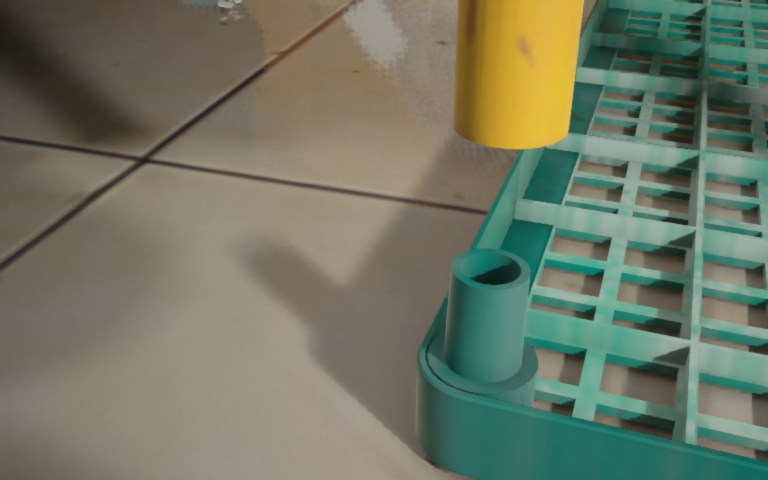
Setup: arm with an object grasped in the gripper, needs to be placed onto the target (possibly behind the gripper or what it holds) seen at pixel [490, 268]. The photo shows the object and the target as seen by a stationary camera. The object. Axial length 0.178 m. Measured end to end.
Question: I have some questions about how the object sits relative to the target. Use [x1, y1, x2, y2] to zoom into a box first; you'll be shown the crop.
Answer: [240, 10, 660, 430]
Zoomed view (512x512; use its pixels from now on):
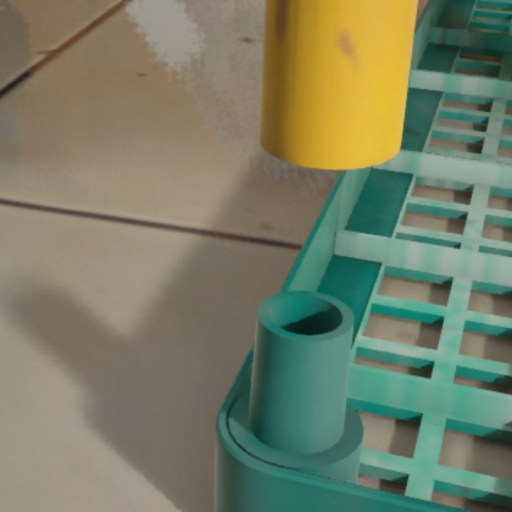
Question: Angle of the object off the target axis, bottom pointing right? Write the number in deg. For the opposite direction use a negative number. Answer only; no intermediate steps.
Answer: 1
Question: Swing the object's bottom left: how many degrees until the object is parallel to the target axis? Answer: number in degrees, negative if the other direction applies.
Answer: 1
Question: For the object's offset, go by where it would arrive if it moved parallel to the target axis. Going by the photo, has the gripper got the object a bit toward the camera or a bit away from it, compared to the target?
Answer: A bit toward the camera, 7.1 mm.
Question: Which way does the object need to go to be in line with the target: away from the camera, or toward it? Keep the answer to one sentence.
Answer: It needs to go away from the camera.
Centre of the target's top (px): [305, 314]
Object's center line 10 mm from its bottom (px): [334, 71]
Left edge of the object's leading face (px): [258, 136]
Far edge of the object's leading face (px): [331, 114]
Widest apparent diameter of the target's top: 97 px
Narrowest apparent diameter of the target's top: 50 px
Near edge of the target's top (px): [303, 341]
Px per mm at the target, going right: 6.3
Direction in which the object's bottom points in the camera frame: [0.00, 0.86, 0.51]
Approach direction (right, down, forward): [-0.01, 0.87, 0.50]
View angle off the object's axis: 67°
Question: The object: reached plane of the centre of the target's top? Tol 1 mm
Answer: No
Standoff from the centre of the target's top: 33.0 mm
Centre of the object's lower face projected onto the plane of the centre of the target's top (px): [310, 339]
